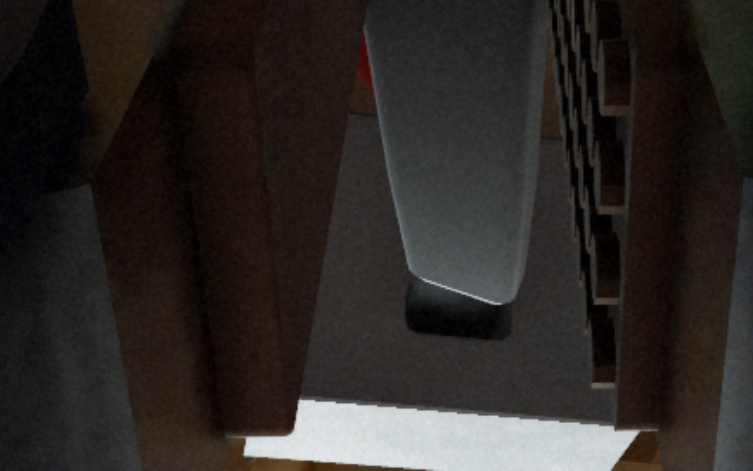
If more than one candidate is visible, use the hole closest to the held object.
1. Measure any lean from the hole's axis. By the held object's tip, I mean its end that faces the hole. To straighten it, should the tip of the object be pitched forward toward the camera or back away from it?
The tip should be pitched forward toward the camera.
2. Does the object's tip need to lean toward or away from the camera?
It needs to lean toward the camera.
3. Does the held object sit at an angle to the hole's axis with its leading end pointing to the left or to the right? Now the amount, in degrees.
Right, 7°
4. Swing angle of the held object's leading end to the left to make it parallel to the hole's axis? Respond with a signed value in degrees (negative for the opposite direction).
7
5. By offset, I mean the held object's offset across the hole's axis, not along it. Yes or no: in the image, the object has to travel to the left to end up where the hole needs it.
No
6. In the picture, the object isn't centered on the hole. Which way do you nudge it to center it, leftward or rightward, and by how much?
Rightward, 0.9 mm
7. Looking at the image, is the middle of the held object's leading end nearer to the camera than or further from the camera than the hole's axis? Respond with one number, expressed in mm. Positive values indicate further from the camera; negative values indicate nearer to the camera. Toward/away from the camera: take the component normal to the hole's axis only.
-12.3
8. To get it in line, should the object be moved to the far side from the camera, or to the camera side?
To the far side from the camera, 12.3 mm.
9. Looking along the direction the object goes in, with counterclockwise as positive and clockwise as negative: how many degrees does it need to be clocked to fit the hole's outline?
18°
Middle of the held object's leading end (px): (467, 272)
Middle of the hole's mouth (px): (459, 310)
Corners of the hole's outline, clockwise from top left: (406, 278), (511, 289), (512, 342), (404, 331)
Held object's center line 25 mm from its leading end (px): (464, 209)
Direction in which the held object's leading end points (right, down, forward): [-0.02, 0.40, 0.92]
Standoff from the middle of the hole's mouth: 30.3 mm
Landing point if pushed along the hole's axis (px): (426, 372)
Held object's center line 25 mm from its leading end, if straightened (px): (510, 166)
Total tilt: 19°
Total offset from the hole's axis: 12.4 mm
